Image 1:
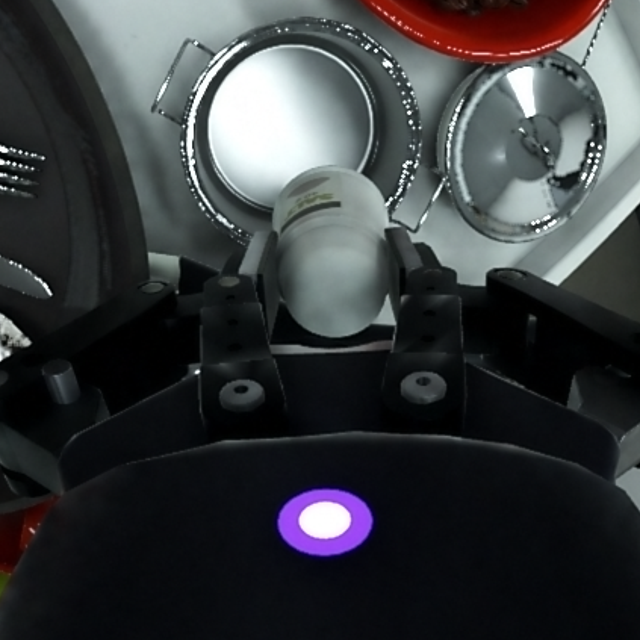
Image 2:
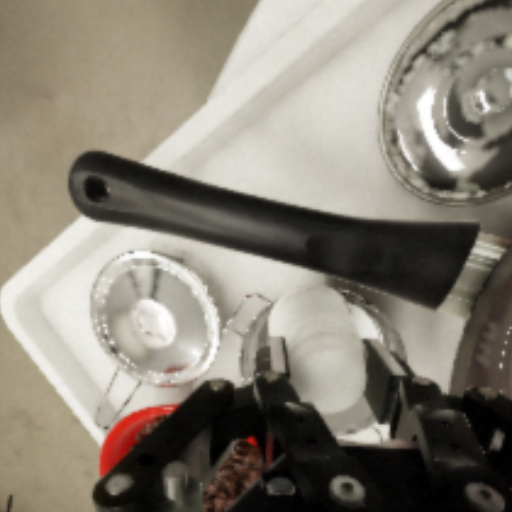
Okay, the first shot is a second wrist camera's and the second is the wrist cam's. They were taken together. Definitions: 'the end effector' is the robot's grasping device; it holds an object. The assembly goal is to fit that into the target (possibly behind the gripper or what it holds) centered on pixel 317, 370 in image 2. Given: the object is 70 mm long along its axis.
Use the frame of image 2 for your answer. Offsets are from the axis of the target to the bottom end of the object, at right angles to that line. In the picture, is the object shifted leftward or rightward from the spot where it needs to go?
It's shifted leftward.

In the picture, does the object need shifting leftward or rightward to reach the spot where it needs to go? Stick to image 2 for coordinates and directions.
It needs shifting rightward.

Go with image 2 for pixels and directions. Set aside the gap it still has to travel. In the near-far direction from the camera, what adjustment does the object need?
Move it farther from the camera.

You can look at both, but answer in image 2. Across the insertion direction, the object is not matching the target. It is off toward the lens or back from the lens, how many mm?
Toward the lens, 30.1 mm.

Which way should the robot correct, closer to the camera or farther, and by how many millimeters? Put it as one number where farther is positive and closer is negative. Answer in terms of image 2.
+30.1 mm

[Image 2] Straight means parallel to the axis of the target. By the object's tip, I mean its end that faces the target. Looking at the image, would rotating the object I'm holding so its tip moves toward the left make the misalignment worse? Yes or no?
Yes

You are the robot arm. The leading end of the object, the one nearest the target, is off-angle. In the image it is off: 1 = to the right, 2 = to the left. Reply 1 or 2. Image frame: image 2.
2

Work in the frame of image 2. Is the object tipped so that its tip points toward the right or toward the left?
Its tip points toward the left.
